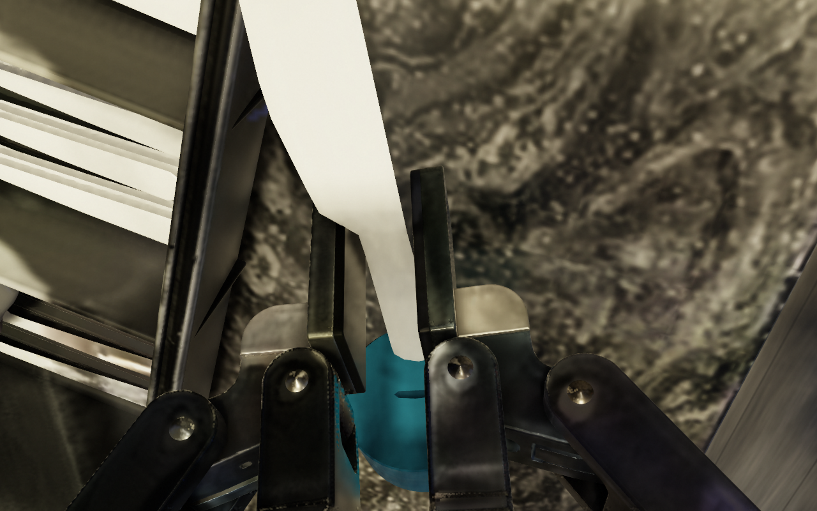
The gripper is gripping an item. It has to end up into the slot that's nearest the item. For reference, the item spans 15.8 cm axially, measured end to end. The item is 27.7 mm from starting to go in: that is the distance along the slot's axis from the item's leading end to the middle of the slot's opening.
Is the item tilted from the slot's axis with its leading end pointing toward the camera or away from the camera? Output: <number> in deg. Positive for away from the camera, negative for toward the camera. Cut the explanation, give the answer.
5

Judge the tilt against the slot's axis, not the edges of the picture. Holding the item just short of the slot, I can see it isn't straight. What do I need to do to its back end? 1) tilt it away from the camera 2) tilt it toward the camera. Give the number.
1

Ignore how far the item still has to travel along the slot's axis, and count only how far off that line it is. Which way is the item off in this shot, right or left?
It's off to the right.
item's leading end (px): [418, 358]
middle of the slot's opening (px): [416, 394]
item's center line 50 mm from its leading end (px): [394, 291]
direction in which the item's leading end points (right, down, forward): [0.12, 0.42, 0.90]
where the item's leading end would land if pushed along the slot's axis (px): [430, 392]
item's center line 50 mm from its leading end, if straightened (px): [391, 274]
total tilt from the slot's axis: 5°
